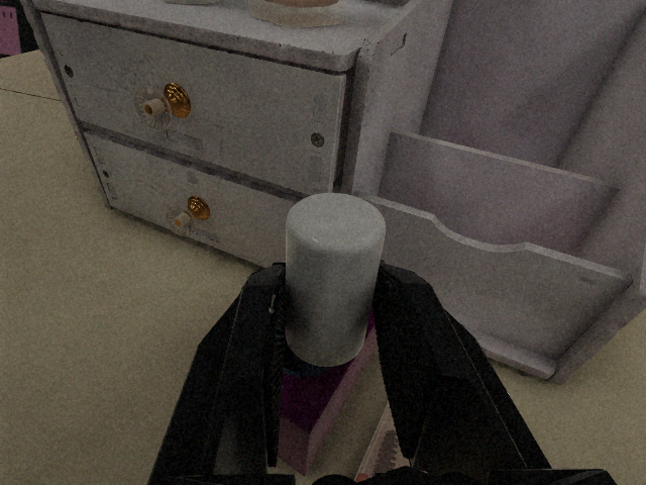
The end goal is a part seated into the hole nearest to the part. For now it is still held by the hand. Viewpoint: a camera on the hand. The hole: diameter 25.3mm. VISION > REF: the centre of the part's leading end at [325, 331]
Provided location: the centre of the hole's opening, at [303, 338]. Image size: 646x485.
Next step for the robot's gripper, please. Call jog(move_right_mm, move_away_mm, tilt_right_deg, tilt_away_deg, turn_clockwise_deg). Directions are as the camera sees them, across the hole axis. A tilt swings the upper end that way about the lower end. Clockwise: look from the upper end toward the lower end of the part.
jog(-6.9, 7.9, 1, -3, 0)
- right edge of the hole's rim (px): [339, 341]
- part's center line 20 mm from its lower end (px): [329, 285]
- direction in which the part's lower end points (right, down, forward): [-0.06, 0.78, 0.62]
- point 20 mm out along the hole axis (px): [305, 301]
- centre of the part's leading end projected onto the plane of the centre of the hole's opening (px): [321, 360]
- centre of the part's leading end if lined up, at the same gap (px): [304, 309]
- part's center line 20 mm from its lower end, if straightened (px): [330, 288]
